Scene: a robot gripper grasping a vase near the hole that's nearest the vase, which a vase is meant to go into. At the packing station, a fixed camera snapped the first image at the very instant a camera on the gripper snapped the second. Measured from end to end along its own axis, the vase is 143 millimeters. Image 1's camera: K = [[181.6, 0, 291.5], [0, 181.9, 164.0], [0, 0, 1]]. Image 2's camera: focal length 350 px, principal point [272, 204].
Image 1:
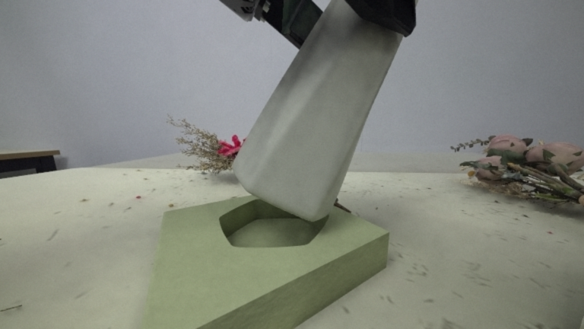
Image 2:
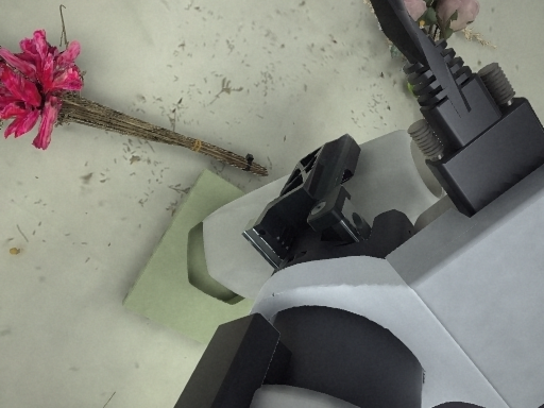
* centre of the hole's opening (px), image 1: [274, 216]
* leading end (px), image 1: [281, 191]
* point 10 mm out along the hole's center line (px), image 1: [274, 202]
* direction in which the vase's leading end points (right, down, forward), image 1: [-0.44, 0.89, 0.11]
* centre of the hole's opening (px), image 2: [232, 254]
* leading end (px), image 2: [242, 248]
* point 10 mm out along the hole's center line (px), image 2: [235, 255]
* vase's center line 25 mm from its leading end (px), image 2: [264, 239]
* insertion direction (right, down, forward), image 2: [-0.38, 0.11, 0.92]
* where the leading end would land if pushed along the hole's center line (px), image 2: [235, 248]
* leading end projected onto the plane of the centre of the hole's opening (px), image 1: [281, 214]

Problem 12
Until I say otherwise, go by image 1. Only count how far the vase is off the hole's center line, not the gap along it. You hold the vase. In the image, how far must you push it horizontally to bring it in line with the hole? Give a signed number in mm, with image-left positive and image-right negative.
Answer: +4.9 mm

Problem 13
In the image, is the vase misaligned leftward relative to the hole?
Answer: No

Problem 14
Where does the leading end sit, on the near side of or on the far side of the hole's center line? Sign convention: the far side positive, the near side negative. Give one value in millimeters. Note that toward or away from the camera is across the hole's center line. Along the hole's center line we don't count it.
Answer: 2.3

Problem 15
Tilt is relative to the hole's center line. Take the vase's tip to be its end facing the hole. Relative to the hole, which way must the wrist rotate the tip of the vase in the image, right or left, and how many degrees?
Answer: Right, 27 degrees

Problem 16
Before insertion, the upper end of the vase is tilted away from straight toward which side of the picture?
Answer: Right

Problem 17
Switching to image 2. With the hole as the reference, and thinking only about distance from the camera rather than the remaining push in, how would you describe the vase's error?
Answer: Further from the camera than the target

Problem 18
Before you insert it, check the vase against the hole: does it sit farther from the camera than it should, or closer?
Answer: Farther

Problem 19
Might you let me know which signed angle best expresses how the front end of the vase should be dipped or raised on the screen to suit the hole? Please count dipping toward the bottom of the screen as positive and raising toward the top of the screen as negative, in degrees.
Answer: -17°
